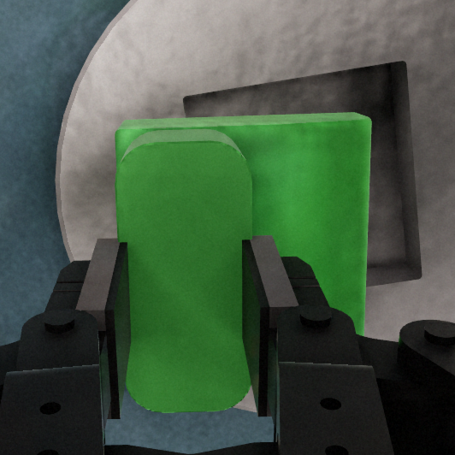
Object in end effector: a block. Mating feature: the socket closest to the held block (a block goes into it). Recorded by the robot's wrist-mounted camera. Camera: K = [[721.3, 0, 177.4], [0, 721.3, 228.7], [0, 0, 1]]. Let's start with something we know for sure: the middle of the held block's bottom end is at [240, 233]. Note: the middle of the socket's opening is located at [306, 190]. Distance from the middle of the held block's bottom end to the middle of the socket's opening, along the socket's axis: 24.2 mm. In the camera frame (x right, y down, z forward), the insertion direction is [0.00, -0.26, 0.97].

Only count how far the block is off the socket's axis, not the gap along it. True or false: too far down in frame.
True
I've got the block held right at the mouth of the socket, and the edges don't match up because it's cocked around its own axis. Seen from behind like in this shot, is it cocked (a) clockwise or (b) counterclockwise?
a
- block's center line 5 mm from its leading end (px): [242, 237]
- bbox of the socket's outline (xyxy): [182, 60, 422, 309]
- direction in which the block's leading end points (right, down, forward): [0.00, -0.24, 0.97]
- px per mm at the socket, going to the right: 3.2
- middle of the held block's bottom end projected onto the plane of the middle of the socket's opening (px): [234, 212]
